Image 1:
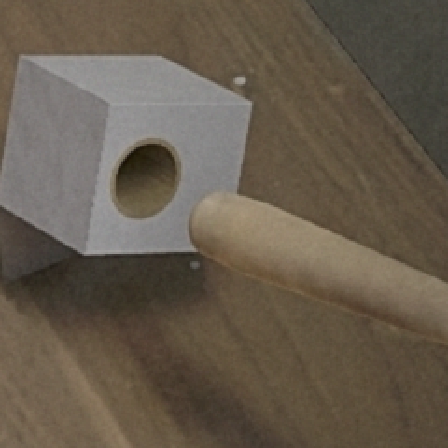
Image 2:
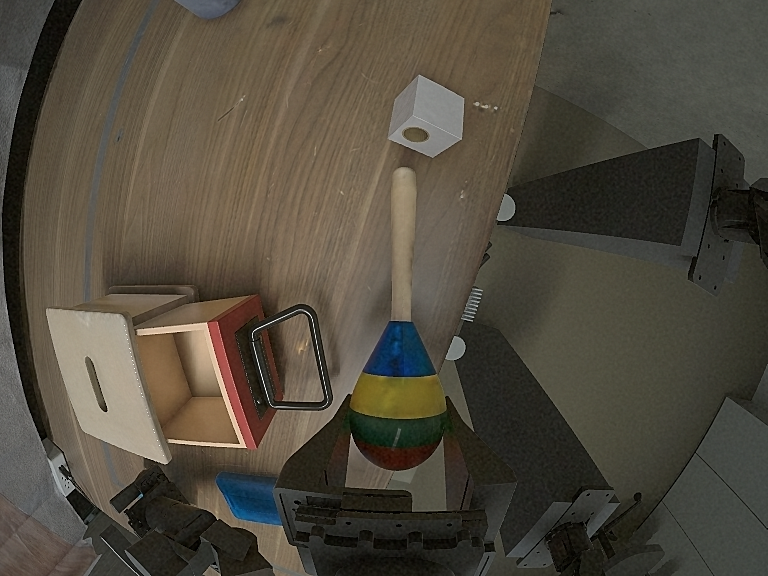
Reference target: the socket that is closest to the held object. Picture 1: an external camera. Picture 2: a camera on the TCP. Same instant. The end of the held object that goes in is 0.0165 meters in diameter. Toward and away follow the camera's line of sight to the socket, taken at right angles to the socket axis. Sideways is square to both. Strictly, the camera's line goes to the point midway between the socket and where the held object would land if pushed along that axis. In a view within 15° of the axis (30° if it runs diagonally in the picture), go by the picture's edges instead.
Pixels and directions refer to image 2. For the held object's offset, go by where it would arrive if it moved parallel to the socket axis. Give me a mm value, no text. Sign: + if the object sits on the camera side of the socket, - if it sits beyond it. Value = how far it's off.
2.7
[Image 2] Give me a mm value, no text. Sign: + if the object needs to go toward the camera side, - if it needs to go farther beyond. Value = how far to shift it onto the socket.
-2.7
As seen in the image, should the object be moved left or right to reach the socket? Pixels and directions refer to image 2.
Right
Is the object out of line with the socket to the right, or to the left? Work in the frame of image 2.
left
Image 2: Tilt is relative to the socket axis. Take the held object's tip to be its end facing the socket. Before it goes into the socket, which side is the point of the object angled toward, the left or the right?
It's angled toward the left.
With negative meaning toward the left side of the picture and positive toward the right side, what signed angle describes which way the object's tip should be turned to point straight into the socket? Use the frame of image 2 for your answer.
+7°
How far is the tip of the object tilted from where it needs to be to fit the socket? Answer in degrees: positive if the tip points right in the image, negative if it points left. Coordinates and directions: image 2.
-7°
